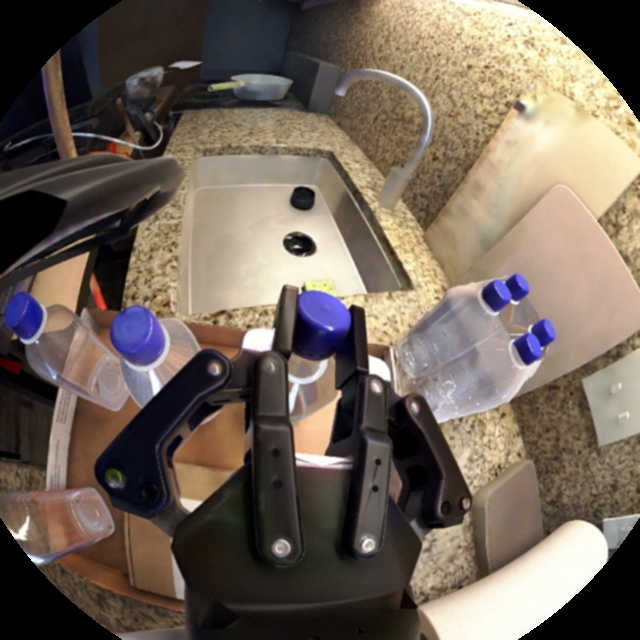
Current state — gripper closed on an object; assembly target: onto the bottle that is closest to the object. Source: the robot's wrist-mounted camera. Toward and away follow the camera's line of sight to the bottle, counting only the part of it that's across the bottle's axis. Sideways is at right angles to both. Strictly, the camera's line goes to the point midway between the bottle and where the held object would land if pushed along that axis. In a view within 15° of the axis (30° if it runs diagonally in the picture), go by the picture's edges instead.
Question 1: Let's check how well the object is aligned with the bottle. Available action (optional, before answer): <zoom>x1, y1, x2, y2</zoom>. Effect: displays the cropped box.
<zoom>240, 300, 340, 400</zoom>
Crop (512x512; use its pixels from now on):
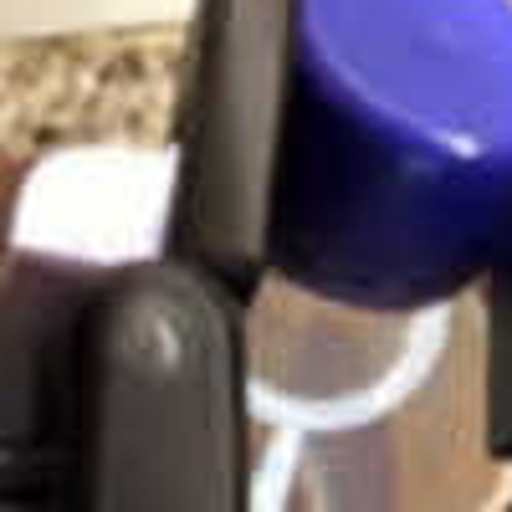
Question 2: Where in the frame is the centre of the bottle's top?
(343, 230)
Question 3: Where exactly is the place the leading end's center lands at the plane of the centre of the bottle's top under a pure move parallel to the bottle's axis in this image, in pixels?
(338, 229)
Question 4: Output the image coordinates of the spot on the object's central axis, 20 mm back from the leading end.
(428, 54)
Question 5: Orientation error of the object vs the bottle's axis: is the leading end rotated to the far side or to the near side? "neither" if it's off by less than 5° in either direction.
Near side
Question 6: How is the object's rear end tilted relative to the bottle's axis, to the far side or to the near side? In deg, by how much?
Far side, 20°
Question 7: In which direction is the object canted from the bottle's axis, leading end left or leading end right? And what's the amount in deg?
Left, 1°
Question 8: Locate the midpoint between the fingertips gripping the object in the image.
(409, 33)
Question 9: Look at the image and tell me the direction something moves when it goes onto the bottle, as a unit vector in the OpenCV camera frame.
[-0.24, 0.48, 0.84]
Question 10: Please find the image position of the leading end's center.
(353, 199)
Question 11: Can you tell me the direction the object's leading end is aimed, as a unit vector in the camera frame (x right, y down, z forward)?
[-0.37, 0.70, 0.61]
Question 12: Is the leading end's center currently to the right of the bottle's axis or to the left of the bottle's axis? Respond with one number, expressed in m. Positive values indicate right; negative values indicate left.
-0.0005
